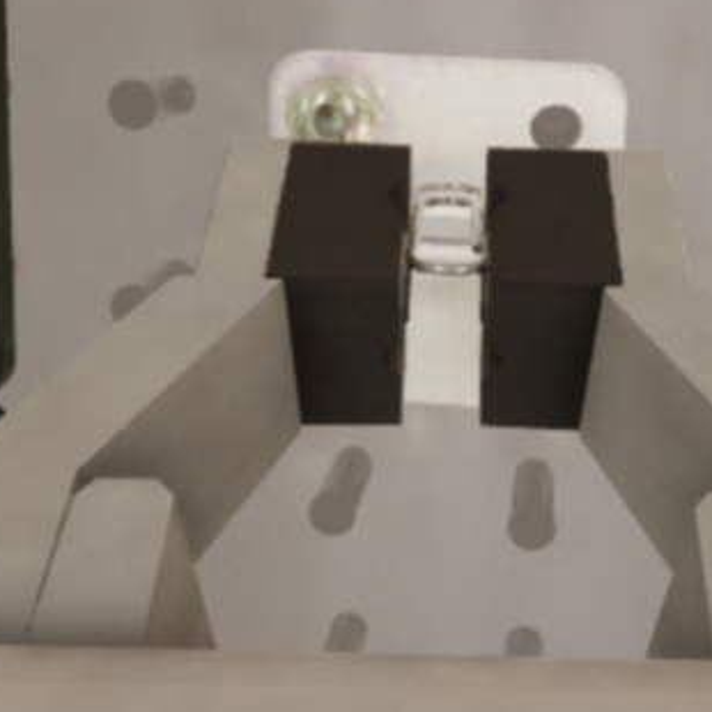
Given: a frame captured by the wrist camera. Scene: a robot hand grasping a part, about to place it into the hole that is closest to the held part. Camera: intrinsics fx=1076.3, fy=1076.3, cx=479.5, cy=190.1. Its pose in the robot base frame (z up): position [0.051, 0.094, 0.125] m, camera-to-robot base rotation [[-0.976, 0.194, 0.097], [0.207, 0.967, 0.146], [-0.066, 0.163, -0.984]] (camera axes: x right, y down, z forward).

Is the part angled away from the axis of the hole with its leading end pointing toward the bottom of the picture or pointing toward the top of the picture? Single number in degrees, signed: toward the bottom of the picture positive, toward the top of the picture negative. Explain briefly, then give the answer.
Leading end at (448, 186)
30 mm back along its center line: (444, 256)
If it were straight, that would be at (411, 248)
The difference has a component of 7.3 px toward the bottom of the picture
At about 12.78 px/mm, that's 7.3 / 12.78 = 0.6 mm
Its rear end leans asin(0.6 / 30) = 1° that way, so its leading end points toward the top of the picture
=> -1
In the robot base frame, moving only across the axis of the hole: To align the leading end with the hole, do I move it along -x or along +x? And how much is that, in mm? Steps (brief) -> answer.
Move right ≈ -2.1 mm, along [-0.98, 0.21, 0.00]
Move toward the bottom of the picture ≈ 7.2 mm, along [0.21, 0.98, 0.00]
x: -2.1 × -0.98 + 7.2 × 0.21 = 3.6 mm
=> 3.6 mm +x
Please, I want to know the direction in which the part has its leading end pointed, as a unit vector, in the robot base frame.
[0.08, -0.04, -1.00]
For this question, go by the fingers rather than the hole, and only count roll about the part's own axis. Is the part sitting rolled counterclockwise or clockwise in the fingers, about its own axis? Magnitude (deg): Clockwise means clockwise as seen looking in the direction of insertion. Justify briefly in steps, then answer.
Across its leading end, its midline runs from (421, 185) to (476, 186)
Square in the fingers, that would run from (421, 185) to (476, 187)
So it's rolled about 1° counterclockwise
=> 1 deg counterclockwise
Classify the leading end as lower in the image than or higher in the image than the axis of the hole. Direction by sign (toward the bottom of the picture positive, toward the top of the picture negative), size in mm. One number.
-7.2
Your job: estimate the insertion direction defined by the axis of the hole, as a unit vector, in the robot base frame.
[0.00, 0.00, -1.00]
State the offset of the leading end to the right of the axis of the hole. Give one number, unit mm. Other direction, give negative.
2.1
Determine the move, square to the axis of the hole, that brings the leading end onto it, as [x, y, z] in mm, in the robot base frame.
[3.5, 6.6, 0.0]
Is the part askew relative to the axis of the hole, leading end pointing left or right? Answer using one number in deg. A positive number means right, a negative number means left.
-5
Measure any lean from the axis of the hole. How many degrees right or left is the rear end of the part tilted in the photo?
5° right.
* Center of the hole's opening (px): (432, 247)
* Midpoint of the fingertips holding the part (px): (448, 190)
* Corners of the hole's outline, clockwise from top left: (388, 234), (478, 239), (477, 259), (388, 254)
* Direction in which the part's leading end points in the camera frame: [-0.02, -0.18, 0.98]
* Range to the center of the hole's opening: 11.7 cm
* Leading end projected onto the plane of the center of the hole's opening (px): (451, 181)
